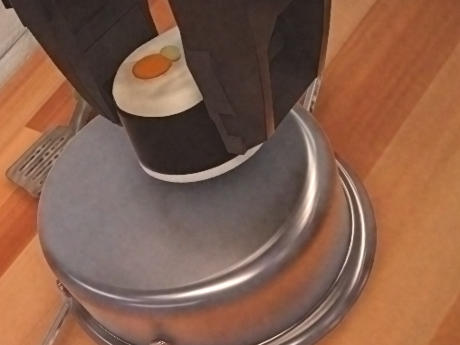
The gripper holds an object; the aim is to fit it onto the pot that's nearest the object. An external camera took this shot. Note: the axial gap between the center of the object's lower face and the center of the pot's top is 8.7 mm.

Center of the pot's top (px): (156, 172)
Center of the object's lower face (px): (201, 136)
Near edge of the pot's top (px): (210, 291)
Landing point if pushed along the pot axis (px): (210, 155)
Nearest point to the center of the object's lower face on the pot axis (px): (145, 154)

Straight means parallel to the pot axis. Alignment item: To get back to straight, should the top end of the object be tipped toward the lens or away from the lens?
The top end should be tipped 9° toward the lens.

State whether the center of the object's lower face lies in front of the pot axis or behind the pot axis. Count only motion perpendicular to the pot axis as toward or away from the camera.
In front

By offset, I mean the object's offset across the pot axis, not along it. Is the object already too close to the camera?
Yes

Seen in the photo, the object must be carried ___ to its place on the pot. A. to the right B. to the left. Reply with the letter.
B

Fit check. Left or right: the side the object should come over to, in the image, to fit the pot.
Left

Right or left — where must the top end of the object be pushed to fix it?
It must be pushed to the left.

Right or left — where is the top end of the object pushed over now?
It is pushed over to the right.
